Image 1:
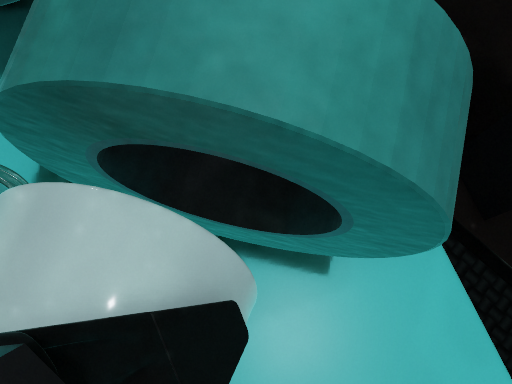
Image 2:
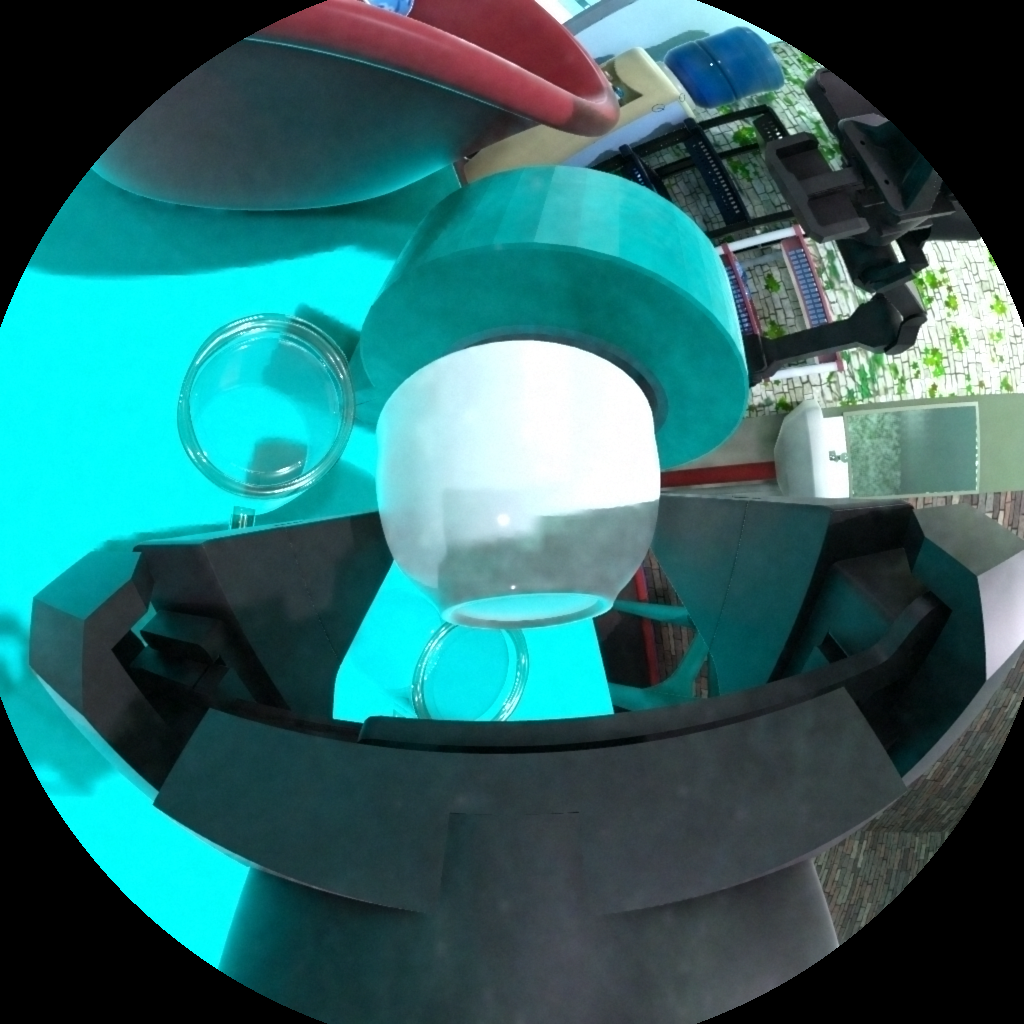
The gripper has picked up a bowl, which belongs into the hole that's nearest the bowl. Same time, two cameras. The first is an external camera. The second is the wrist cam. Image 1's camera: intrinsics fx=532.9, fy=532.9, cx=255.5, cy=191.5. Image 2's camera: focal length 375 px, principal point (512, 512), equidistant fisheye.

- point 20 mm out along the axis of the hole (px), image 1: (203, 253)
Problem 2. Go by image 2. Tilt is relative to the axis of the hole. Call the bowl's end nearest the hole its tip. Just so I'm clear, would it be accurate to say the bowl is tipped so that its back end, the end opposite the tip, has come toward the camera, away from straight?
Yes
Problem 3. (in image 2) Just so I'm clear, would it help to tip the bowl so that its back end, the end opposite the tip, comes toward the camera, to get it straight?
No
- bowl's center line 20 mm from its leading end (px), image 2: (519, 509)
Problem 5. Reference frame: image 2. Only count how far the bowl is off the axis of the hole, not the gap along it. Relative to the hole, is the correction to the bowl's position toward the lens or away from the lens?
Away from the lens
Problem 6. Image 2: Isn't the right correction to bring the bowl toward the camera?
No
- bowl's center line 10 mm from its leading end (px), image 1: (113, 293)
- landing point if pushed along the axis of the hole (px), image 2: (532, 368)
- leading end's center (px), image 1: (125, 264)
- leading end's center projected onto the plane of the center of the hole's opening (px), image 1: (154, 170)
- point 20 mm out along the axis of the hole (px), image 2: (540, 452)
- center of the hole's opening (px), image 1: (219, 196)
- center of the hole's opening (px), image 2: (548, 405)
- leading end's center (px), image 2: (515, 450)
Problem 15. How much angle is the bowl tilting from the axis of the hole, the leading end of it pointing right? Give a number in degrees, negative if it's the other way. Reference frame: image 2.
-13
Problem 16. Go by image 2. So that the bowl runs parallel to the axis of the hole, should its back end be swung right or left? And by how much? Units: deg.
13° left
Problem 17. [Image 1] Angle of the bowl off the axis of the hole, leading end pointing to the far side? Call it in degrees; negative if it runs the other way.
19
